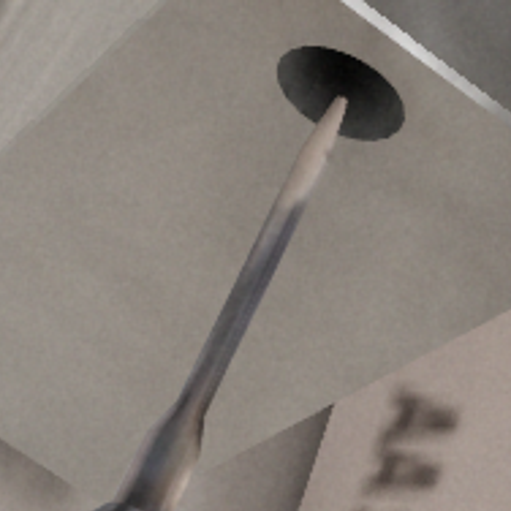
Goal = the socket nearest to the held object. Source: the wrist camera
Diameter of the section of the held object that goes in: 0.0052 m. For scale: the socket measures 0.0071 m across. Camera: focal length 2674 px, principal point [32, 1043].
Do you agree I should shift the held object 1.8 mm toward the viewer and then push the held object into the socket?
Not yet. That move goes the wrong way. Shift the held object 1.8 mm away from the viewer. Then guide it straight in.

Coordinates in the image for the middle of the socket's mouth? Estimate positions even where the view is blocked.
[340, 94]

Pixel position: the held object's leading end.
[341, 100]

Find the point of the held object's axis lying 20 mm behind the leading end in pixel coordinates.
[179, 430]

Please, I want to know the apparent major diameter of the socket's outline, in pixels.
140 px

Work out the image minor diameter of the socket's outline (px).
78 px

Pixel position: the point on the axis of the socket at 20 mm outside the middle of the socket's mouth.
[178, 418]

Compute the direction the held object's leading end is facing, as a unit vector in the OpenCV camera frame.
[0.42, -0.89, 0.20]

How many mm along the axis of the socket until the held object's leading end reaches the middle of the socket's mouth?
1.4 mm

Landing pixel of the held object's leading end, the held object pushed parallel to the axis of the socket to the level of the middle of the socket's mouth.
[352, 78]

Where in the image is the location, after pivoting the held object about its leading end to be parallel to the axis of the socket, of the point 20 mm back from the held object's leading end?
[177, 429]

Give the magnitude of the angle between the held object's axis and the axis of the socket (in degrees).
0°
